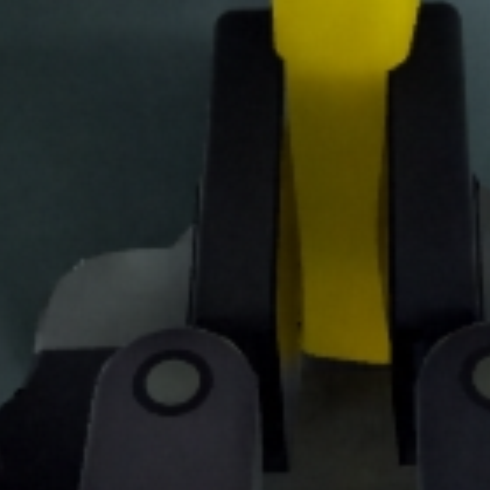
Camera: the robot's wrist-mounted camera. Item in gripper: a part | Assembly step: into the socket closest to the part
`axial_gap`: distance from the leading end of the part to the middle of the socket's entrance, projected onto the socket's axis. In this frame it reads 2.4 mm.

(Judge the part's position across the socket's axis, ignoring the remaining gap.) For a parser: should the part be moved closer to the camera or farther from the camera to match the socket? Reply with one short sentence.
It should be moved farther from the camera.

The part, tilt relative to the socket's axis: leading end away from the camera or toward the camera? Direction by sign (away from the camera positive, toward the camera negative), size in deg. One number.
-6

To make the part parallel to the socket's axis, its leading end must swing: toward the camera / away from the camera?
away

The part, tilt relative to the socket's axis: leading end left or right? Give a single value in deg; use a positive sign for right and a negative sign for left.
-4

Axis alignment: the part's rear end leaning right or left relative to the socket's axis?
right

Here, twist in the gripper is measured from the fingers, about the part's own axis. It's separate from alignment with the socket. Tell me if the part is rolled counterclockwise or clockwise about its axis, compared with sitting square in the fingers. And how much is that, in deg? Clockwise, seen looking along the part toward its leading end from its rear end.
clockwise, 10 deg

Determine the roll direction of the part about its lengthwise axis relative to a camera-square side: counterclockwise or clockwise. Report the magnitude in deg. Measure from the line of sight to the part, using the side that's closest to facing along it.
clockwise, 11 deg

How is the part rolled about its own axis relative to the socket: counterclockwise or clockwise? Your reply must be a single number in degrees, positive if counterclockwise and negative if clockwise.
-9

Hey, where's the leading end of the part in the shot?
(356, 328)

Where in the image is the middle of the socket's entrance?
(355, 315)

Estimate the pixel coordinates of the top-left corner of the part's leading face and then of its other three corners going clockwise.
(313, 283), (420, 296), (403, 376), (290, 362)

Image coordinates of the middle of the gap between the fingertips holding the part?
(343, 78)

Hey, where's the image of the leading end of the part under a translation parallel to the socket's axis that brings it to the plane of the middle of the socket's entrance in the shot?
(358, 344)
